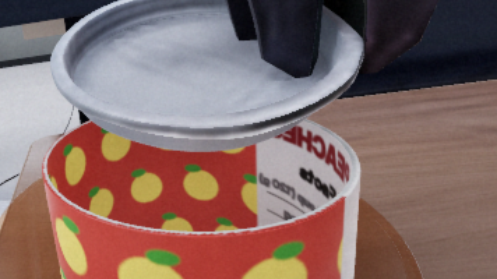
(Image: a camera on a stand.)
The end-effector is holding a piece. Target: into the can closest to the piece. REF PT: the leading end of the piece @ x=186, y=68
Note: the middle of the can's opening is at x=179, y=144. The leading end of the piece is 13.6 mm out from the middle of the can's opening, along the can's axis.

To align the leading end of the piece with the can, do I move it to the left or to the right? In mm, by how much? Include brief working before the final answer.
Bottom at x=186, y=68, can at x=179, y=144
Gap along the axis ≈ 13.6 mm
Pushed straight in, it lands at x=189, y=119
Its miss has a component of 12.3 px to the right
Scale that way ≈ 4.36 px/mm
Offset = 12.3 / 4.36 = 2.8 mm
So: left, 2.8 mm
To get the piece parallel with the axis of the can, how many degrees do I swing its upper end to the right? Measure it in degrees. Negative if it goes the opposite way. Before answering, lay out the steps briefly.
Bottom at x=186, y=68
10 mm back along its center line: x=185, y=32
If it were straight, that would be at x=183, y=28
The difference has a component of 1.3 px to the right
At about 4.42 px/mm, that's 1.3 / 4.42 = 0.3 mm
Its upper end leans asin(0.3 / 10) = 2° that way, so its bottom points to the left
So: -2
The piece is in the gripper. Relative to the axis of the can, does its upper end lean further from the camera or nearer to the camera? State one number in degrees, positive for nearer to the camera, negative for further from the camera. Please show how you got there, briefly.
If it were straight, the piece would be seen about 77° from end-on
It's seen about 58° from end-on
Its upper end leans 77 - 58 = 19° nearer to the camera, so its bottom points further from the camera
So: 19
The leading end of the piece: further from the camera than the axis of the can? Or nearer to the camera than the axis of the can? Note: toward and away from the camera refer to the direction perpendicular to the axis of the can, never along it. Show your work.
Bottom at x=186, y=68, can at x=179, y=144
Gap along the axis ≈ 13.6 mm
Pushed straight in, it lands at x=189, y=119
Its miss has a component of 24.9 px further from the camera
Scale that way ≈ 1.58 px/mm
Offset = 24.9 / 1.58 = 15.8 mm
So: further
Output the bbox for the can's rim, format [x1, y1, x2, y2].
[46, 102, 351, 231]
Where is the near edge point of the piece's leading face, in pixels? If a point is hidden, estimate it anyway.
x=192, y=153
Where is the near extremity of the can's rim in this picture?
x=181, y=232
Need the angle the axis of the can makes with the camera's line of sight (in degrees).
66°
